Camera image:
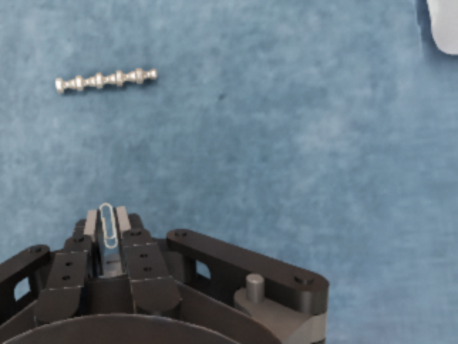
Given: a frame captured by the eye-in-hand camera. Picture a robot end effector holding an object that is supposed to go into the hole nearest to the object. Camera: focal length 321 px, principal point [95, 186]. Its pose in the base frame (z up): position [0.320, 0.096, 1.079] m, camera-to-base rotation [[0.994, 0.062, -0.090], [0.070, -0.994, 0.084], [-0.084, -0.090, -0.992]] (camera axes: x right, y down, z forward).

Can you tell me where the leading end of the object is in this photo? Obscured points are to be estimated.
[111, 248]

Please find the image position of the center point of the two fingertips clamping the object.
[108, 229]

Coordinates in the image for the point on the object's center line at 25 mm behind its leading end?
[106, 208]

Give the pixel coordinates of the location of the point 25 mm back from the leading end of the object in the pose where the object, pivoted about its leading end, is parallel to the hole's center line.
[105, 210]

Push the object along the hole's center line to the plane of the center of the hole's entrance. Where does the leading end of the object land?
[113, 259]

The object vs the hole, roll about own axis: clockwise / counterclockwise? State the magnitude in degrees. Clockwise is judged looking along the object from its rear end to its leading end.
Hard to tell from this view: somewhere between 8° clockwise and 35° counterclockwise. A closer look or another angle would help.

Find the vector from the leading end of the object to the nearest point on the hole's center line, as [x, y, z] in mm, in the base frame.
[0.3, -1.0, 2.1]

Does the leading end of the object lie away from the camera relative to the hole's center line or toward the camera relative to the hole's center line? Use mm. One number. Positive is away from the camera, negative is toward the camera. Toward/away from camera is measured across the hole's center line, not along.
2

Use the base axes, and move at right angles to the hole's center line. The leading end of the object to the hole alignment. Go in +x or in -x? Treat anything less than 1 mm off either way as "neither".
neither

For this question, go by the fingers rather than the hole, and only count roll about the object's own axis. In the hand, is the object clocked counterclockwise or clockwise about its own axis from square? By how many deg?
Unclear from this view: somewhere between 27° clockwise and 15° counterclockwise. A closer look or another angle would help.

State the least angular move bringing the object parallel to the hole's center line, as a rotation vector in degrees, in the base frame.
[4, 0, 2]
